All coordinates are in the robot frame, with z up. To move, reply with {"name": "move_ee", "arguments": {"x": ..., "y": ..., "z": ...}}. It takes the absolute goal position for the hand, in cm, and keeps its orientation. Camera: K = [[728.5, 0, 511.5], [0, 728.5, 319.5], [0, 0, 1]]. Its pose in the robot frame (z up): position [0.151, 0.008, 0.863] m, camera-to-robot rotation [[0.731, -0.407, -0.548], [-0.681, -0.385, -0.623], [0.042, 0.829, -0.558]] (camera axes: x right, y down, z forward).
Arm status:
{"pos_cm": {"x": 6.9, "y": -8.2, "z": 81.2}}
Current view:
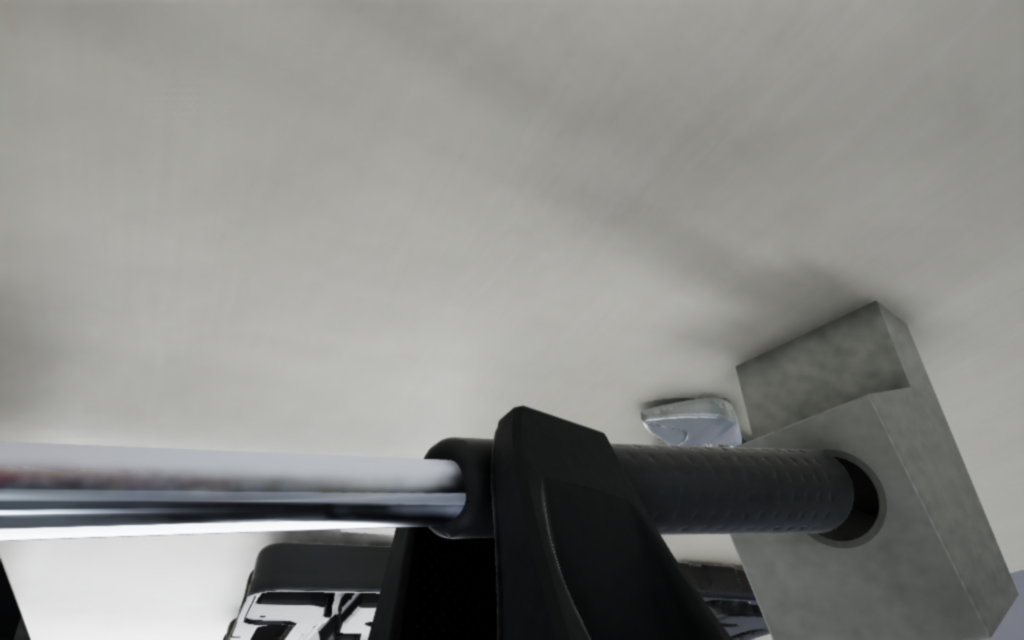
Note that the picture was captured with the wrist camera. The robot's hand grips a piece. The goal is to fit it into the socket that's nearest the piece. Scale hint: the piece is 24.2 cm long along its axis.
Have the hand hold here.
{"name": "move_ee", "arguments": {"x": 6.9, "y": -8.2, "z": 81.2}}
